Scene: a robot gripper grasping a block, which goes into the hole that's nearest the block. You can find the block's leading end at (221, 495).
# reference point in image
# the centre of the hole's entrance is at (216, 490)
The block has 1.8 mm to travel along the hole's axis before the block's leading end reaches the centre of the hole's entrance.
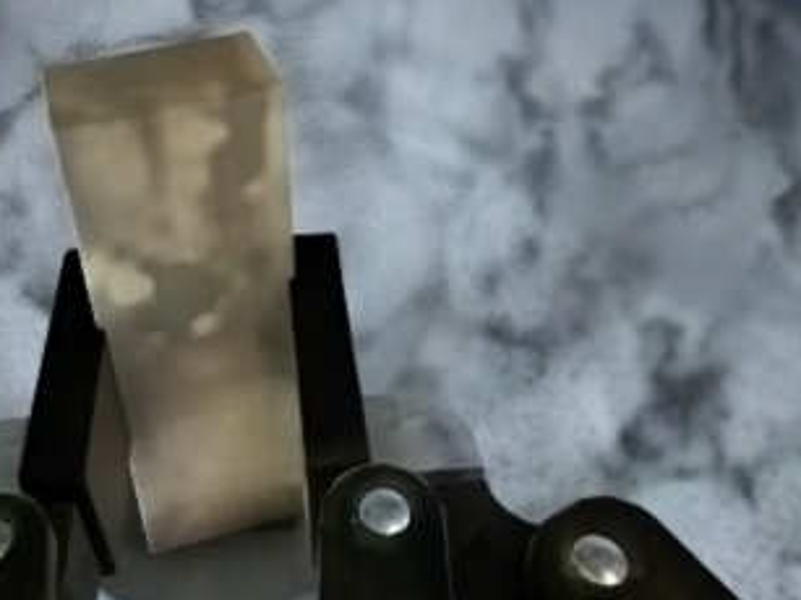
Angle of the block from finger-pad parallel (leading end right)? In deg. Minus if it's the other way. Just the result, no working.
-0.1
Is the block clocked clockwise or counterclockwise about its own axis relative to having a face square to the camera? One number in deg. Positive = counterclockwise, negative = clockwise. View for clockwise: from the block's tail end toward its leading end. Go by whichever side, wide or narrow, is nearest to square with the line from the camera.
6.2
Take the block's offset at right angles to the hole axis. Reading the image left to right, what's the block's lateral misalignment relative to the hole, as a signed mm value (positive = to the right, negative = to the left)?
+0.6 mm
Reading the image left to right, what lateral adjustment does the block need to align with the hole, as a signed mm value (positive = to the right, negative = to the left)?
-0.6 mm
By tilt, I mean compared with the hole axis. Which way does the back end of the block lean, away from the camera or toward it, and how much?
Toward the camera, 5.4 degrees.
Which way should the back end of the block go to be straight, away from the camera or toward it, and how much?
Away from the camera, 5.4 degrees.
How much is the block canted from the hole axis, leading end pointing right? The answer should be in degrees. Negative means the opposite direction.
-0.6
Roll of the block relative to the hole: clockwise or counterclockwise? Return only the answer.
Counterclockwise
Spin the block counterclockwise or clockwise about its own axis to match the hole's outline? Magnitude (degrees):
18.9° clockwise
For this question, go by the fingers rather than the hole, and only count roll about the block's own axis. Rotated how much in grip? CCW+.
+14.0°
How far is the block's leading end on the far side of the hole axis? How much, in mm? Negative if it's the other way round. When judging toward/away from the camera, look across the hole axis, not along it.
-2.9
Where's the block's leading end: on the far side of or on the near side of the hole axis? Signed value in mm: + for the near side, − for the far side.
2.9
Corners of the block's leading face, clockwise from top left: (136, 480), (283, 440), (310, 511), (151, 556)
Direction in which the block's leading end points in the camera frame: [0.07, 0.81, 0.59]
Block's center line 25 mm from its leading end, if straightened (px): (201, 376)
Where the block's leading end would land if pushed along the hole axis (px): (222, 503)
